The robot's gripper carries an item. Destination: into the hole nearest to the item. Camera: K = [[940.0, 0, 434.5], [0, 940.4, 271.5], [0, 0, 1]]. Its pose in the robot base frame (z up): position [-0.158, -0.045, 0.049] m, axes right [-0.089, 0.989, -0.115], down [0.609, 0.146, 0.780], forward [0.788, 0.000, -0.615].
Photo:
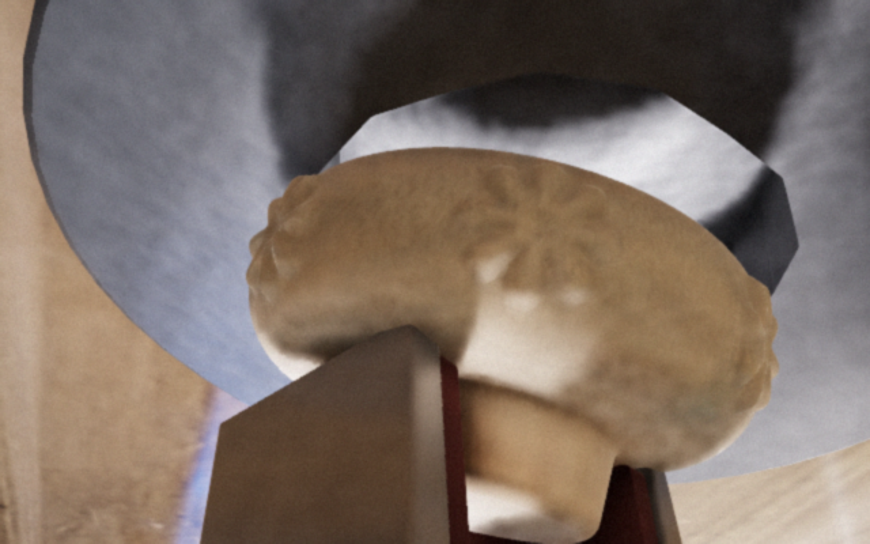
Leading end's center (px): (517, 256)
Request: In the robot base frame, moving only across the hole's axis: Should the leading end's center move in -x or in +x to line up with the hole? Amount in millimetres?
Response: 10 mm +x
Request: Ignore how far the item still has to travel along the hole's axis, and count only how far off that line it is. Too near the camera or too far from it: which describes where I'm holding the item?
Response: Too near the camera.
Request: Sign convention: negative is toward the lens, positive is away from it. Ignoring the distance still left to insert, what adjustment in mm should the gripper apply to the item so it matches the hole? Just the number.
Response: 11
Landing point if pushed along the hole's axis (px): (522, 197)
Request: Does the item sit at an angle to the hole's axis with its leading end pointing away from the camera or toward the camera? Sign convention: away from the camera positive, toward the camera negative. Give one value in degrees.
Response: -15
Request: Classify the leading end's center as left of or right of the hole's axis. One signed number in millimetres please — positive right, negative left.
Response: -3
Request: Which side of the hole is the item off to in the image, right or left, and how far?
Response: Left, 3 mm
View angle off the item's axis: 66°
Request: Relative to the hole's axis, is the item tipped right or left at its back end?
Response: Left
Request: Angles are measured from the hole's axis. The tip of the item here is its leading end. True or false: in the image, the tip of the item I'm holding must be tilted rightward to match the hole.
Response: False
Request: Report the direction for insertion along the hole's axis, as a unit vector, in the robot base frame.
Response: [0.00, 0.00, -1.00]
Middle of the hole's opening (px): (543, 260)
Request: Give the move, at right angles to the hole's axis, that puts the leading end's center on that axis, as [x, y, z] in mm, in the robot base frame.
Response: [10.4, 4.3, 0.0]
